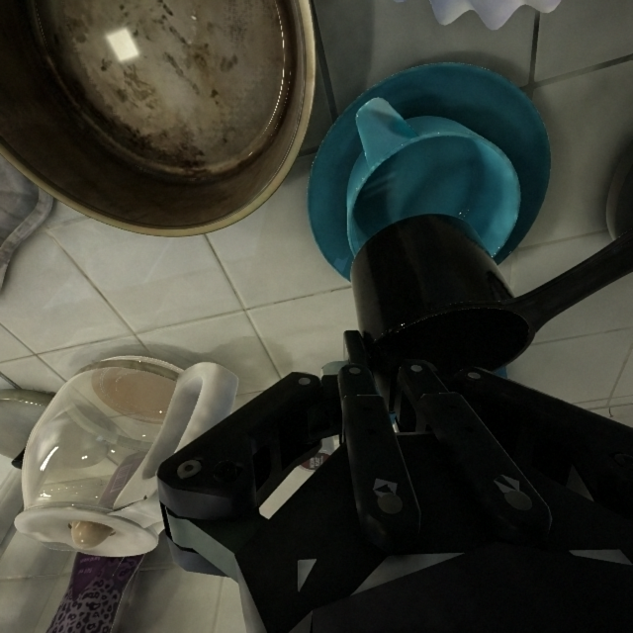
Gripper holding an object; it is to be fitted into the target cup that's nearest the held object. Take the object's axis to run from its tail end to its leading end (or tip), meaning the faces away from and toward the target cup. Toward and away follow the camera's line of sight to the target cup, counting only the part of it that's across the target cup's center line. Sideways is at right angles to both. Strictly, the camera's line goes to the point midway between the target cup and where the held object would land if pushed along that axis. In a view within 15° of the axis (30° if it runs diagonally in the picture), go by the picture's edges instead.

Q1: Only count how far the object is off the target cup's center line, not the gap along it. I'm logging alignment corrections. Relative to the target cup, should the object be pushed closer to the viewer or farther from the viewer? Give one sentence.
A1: It should be pushed closer to the viewer.
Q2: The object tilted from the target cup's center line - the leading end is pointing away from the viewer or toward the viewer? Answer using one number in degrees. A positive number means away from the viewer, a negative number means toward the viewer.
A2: -13.9
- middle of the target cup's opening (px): (431, 223)
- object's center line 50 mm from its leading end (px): (438, 337)
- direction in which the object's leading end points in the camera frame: [-0.10, -0.80, 0.59]
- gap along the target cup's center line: 15.2 mm
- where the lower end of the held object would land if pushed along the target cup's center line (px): (407, 248)
